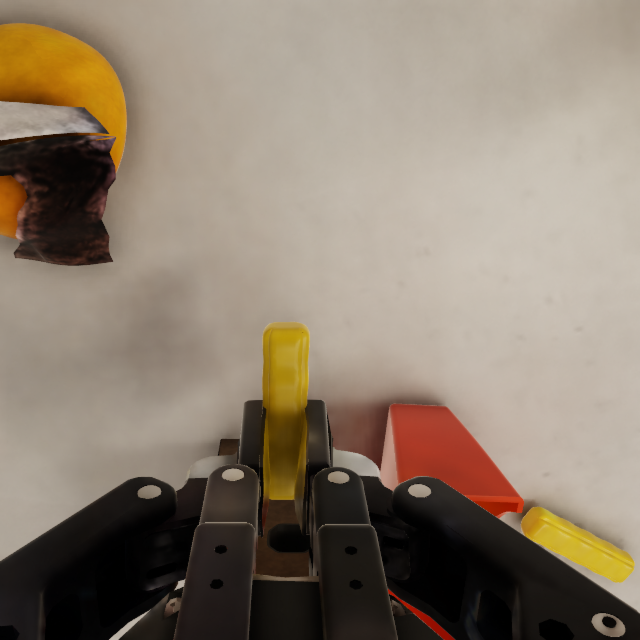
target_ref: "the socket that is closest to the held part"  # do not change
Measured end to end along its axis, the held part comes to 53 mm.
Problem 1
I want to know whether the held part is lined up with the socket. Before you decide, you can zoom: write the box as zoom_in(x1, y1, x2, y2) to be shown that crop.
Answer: zoom_in(100, 290, 410, 600)
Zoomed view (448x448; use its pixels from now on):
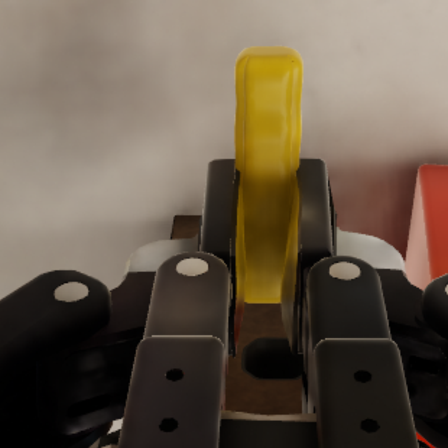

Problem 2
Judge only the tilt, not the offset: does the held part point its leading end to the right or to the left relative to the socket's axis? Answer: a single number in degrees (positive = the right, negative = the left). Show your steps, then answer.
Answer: Leading end at [264, 293]
50 mm back along its center line: [268, 65]
If it were straight, that would be at [271, 74]
The difference has a component of 4.1 px to the left
At about 5.2 px/mm, that's 4.1 / 5.2 = 0.8 mm
Its tail end leans asin(0.8 / 50) = 1° that way, so its leading end points to the right
Final answer: 1

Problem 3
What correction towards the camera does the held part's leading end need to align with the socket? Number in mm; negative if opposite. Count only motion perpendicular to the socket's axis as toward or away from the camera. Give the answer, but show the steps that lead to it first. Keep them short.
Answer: Leading end at [264, 293], socket at [276, 358]
Gap along the axis ≈ 16.4 mm
Pushed straight in, it lands at [262, 357]
Its miss has a component of 0.9 px further from the camera
Scale that way ≈ 3.1 px/mm
Offset = 0.9 / 3.1 = 0.3 mm
Final answer: 0.3

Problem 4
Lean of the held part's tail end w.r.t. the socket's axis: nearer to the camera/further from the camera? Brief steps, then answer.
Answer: If it were straight, the held part would be seen about 54° from end-on
It's seen about 60° from end-on
Its tail end leans 60 - 54 = 6° further from the camera, so its leading end points nearer to the camera
Final answer: further
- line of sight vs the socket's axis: 51 deg
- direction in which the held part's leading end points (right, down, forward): [-0.03, 0.96, 0.28]
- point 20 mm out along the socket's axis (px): [280, 280]
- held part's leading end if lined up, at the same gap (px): [279, 294]
